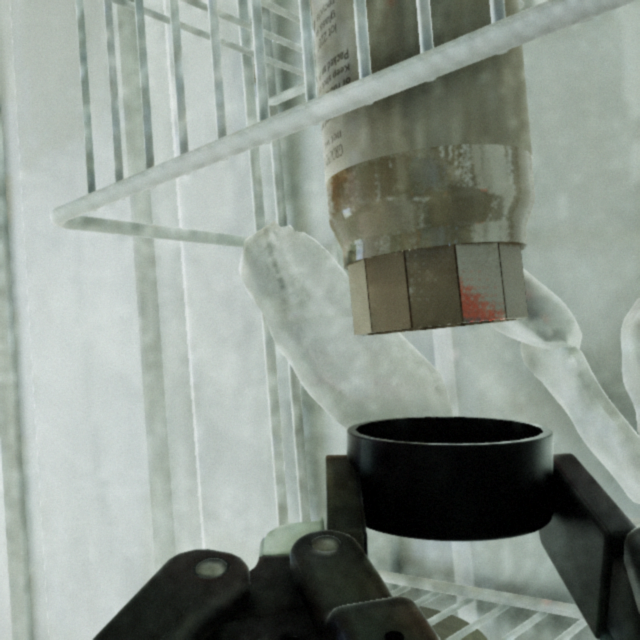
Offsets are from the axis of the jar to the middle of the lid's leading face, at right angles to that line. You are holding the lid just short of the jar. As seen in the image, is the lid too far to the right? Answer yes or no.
No

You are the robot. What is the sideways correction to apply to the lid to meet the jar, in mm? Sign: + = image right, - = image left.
+0.7 mm

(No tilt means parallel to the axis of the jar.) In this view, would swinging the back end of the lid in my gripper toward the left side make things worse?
Yes
